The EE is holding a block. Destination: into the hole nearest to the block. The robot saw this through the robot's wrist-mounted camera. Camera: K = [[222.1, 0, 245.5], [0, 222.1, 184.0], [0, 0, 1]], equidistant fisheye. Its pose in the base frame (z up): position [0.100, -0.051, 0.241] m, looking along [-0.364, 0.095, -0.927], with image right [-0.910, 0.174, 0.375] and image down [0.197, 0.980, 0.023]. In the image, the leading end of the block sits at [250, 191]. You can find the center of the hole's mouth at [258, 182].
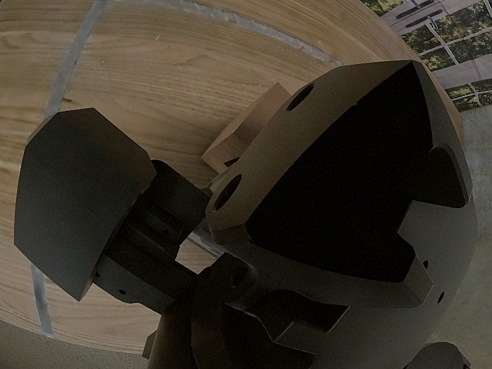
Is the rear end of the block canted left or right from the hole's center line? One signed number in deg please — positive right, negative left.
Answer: 5

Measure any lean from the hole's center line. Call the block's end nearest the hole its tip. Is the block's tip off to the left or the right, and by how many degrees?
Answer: The left, 5°

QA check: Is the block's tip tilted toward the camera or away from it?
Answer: The tip is tilted 13° away from the camera.

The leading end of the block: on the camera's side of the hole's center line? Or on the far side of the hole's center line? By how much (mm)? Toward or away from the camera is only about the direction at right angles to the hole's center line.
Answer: Can't tell exactly from this view: somewhere between 9.0 mm to the camera's side and 5.0 mm to the far side. I'd look again from closer, or from another side.

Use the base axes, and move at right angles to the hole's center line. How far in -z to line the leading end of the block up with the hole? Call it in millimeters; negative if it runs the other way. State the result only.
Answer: 0.4

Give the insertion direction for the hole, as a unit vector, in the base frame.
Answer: [-0.76, -0.65, 0.00]

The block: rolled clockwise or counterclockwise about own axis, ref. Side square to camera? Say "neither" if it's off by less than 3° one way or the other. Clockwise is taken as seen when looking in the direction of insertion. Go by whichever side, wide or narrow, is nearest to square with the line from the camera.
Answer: Clockwise

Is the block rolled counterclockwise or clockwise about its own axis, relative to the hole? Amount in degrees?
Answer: 2° counterclockwise

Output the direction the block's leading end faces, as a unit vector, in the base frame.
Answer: [-0.73, -0.63, -0.25]

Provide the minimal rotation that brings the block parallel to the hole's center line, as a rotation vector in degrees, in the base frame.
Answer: [-9, 11, 0]

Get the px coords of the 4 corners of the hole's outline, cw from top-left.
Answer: [222, 163], [244, 155], [300, 205], [267, 200]

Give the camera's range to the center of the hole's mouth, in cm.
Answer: 17.7 cm

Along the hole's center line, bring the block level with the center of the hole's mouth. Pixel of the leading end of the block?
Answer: [258, 182]
